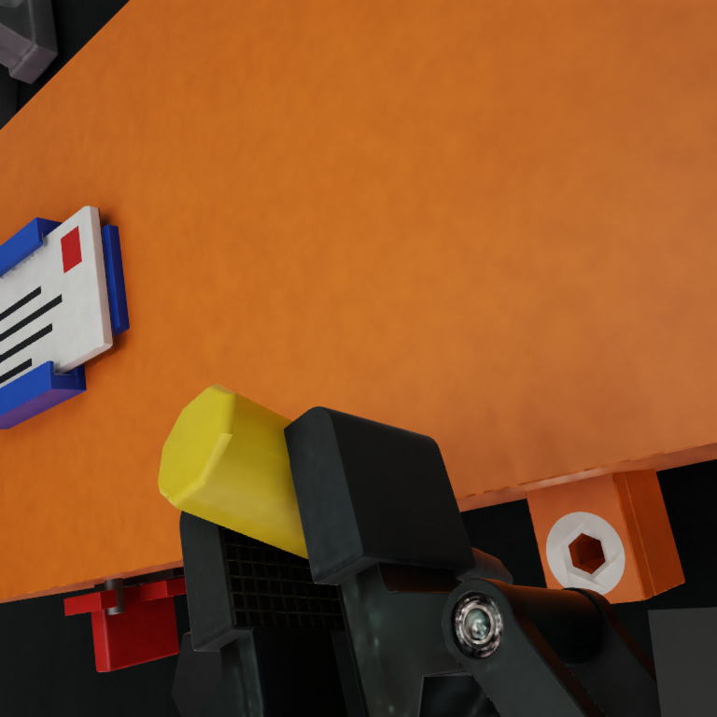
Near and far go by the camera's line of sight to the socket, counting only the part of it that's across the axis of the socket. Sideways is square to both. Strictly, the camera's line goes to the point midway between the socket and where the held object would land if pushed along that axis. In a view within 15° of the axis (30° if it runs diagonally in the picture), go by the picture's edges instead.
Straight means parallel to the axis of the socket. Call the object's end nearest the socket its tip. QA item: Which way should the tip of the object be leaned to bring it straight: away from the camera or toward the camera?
The tip should be leaned 3° away from the camera.

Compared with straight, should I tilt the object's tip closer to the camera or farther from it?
Farther from the camera.

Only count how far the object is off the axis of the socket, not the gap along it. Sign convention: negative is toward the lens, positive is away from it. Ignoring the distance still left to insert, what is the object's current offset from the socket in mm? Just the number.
-1.6

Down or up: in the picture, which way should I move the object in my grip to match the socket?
up

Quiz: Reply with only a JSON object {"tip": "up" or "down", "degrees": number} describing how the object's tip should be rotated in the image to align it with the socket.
{"tip": "up", "degrees": 25}
